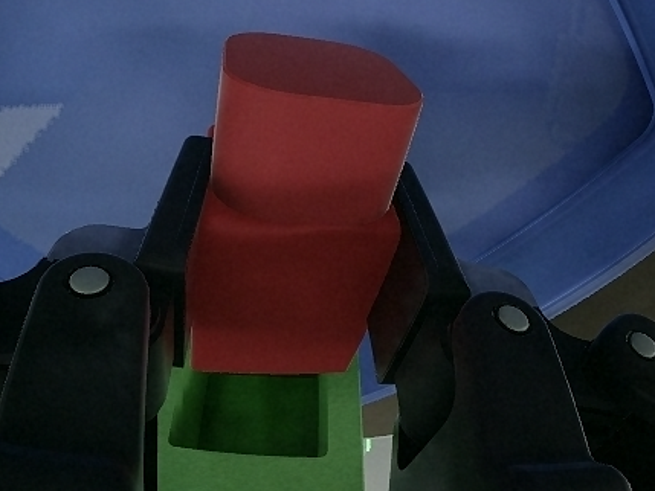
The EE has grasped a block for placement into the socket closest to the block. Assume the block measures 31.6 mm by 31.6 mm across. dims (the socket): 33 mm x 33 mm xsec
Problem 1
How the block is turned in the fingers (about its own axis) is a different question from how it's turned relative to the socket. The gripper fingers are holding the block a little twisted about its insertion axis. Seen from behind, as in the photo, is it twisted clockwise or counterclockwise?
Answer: Counterclockwise

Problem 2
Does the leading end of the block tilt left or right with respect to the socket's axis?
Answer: left

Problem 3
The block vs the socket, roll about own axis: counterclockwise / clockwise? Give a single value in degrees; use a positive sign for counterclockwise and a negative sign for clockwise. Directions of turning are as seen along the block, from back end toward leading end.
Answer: +7.5

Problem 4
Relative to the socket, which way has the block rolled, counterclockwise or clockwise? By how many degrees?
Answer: counterclockwise, 7.5°

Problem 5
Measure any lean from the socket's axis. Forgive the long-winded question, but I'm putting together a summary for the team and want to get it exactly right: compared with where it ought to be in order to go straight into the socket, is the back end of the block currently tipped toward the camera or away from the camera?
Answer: Away

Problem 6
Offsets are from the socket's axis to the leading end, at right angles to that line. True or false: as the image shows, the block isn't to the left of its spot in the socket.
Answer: True

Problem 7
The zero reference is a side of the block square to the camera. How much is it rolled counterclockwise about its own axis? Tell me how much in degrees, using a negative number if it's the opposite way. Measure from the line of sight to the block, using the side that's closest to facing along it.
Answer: +13.7

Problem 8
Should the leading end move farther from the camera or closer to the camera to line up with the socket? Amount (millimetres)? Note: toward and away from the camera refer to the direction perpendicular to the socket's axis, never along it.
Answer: closer, 12.6 mm

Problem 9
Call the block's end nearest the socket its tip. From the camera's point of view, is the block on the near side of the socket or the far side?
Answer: The far side.

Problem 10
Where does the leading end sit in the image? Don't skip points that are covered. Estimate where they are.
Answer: [265, 314]

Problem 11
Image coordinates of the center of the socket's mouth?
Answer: [252, 385]

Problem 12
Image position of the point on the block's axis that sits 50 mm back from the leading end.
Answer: [311, 105]

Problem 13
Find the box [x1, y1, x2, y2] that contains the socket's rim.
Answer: [167, 320, 327, 457]

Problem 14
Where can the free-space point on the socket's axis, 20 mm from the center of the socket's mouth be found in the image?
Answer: [246, 345]

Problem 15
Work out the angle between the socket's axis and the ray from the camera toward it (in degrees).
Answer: 23.0°

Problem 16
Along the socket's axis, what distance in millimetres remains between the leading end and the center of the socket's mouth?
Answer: 10.4 mm

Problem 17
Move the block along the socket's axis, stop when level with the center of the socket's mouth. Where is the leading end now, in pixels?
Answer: [267, 336]

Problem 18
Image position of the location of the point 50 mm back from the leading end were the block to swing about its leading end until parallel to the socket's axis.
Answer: [254, 121]
